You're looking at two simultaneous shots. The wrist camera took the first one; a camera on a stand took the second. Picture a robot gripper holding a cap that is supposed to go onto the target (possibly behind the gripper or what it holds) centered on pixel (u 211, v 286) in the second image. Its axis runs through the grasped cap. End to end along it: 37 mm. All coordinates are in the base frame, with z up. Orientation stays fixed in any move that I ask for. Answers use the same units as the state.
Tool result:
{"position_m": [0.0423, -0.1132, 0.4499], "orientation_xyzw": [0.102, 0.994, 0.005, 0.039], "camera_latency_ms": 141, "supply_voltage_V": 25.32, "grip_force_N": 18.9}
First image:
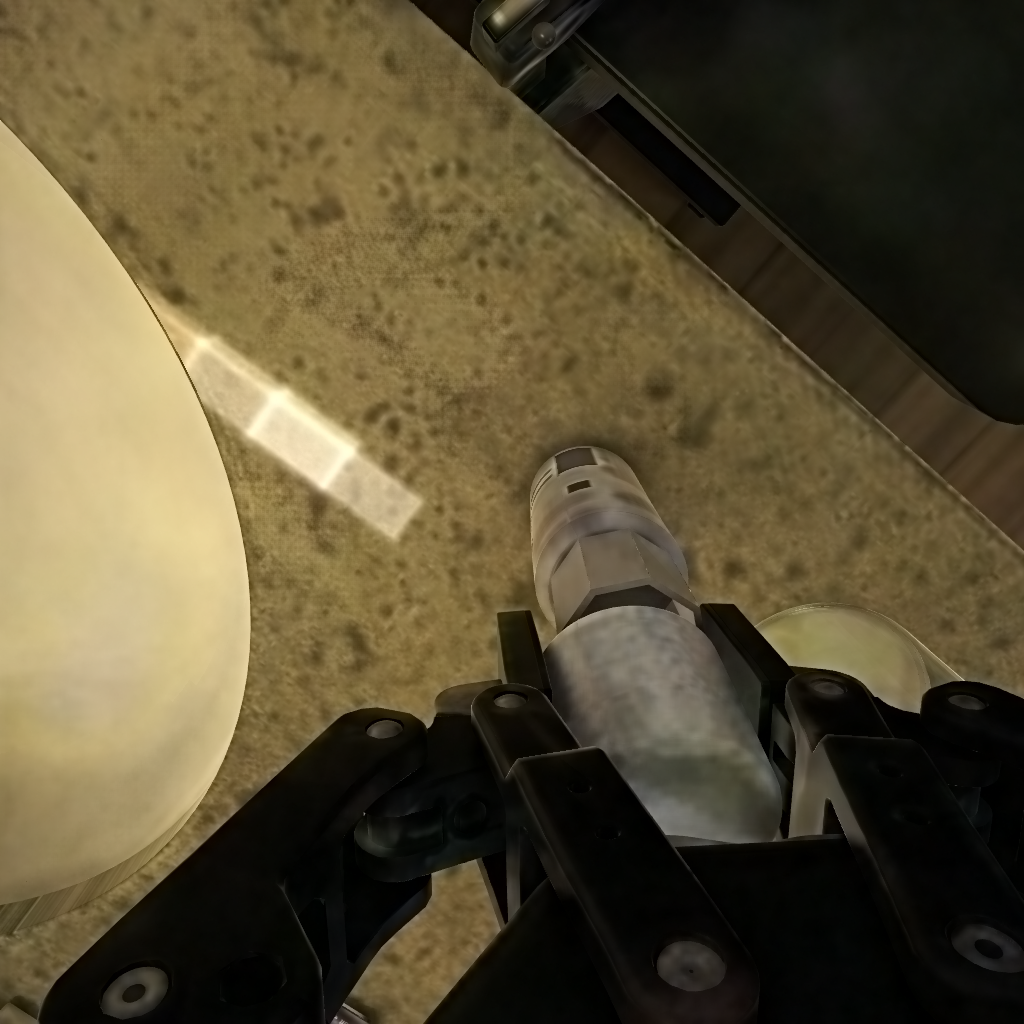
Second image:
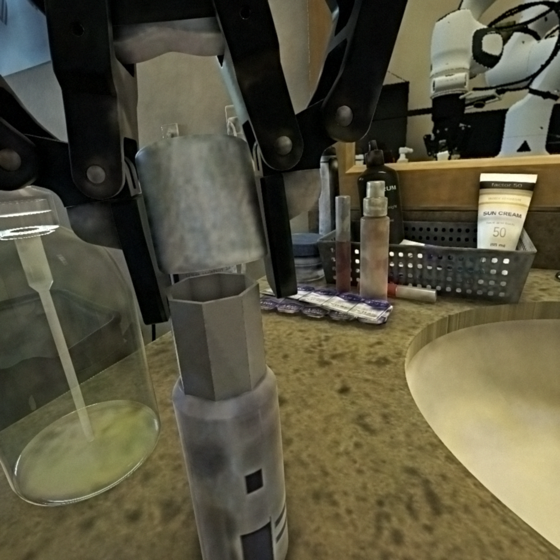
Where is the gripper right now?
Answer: [0.0423, -0.1132, 0.4499]

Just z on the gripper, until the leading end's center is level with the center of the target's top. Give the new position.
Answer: [0.0423, -0.1132, 0.4439]

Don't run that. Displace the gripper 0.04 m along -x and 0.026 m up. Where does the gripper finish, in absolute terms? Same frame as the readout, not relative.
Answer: [0.0023, -0.1132, 0.4759]
